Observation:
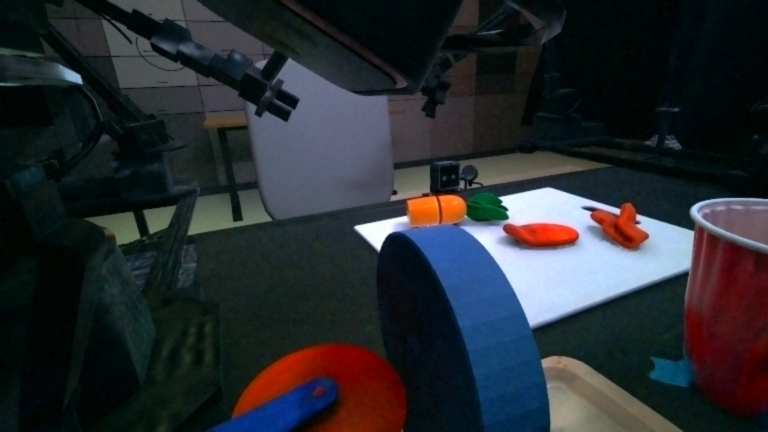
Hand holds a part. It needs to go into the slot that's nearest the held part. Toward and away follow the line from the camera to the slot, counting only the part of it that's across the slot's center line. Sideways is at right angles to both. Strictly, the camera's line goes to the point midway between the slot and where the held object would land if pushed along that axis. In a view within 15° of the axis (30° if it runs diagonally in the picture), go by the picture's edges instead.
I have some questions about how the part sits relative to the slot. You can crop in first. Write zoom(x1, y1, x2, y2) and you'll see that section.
zoom(170, 102, 500, 432)
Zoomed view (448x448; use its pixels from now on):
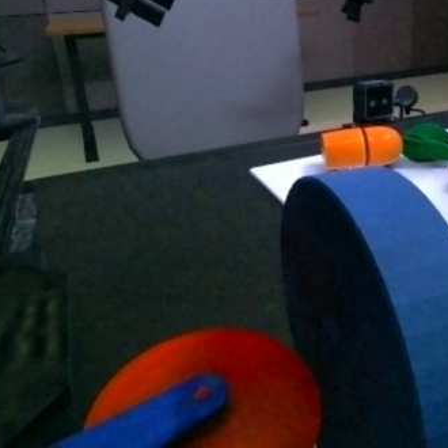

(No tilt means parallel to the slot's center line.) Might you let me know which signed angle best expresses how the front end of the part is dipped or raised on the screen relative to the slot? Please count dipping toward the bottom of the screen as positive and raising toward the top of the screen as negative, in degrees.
-6°

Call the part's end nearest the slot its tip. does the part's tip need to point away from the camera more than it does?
no

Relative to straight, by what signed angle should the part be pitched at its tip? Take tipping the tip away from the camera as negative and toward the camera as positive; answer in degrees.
+4°

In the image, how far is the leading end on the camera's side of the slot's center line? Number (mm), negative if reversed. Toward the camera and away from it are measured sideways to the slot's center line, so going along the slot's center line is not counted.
-17.4

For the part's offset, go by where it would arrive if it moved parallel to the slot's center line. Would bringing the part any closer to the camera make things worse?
No

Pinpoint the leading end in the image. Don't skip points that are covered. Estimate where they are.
(307, 368)

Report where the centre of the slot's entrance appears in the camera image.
(330, 343)

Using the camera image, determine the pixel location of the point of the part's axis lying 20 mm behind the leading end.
(241, 395)

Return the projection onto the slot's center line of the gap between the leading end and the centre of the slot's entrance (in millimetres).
3.2

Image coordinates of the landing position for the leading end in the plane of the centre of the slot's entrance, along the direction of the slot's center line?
(318, 365)

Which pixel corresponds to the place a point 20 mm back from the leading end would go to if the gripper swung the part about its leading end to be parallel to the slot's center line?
(238, 387)
